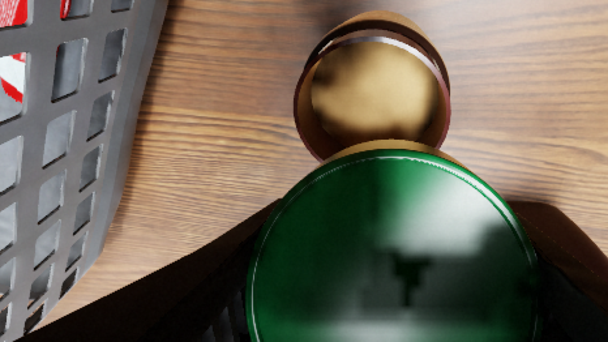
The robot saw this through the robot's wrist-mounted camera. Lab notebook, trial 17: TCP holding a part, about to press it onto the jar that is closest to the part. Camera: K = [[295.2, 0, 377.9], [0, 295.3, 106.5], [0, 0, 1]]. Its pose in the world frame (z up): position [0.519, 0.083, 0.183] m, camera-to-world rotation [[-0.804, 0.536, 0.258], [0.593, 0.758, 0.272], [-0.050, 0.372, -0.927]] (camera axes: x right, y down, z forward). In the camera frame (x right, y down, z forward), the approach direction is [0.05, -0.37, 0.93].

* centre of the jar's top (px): (371, 116)
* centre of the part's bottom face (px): (391, 255)
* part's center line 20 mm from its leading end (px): (391, 298)
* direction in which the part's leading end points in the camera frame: [0.04, 0.03, 1.00]
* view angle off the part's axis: 25 deg
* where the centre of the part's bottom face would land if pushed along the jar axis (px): (392, 178)

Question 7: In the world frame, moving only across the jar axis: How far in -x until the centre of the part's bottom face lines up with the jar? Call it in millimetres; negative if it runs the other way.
9.5

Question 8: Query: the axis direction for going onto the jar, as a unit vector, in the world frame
[0.00, 0.00, -1.00]

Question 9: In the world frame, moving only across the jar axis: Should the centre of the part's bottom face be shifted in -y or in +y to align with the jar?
-y

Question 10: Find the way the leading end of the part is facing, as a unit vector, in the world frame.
[0.24, 0.32, -0.92]

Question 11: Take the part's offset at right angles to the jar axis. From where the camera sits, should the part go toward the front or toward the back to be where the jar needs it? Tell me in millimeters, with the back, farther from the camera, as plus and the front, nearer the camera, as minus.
-26.8 mm

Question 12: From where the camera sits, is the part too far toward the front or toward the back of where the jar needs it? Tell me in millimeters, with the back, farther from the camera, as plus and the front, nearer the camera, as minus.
+26.8 mm

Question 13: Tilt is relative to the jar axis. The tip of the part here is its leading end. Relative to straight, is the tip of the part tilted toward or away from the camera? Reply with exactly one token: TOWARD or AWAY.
AWAY
